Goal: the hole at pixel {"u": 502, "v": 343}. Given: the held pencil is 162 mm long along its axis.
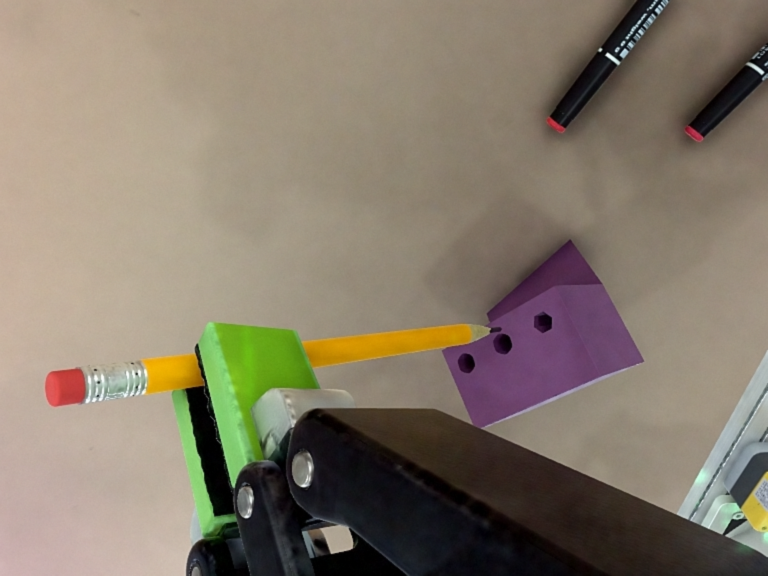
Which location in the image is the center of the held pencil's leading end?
(500, 328)

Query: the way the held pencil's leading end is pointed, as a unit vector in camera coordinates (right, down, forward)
[0.67, -0.02, 0.74]

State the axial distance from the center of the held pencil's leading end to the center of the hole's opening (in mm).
9.1

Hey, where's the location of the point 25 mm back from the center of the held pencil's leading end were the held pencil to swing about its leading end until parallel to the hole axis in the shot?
(465, 333)

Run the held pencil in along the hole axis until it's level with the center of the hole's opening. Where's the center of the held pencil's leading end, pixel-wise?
(512, 327)

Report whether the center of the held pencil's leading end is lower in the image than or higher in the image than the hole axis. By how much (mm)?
6.1 mm higher

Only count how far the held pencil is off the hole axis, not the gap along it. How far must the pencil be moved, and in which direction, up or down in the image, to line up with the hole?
6.1 mm down

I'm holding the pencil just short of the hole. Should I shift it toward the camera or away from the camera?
I should shift it away from the camera.

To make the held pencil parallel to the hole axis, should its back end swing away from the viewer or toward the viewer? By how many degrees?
0 degrees

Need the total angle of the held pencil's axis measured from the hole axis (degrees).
0
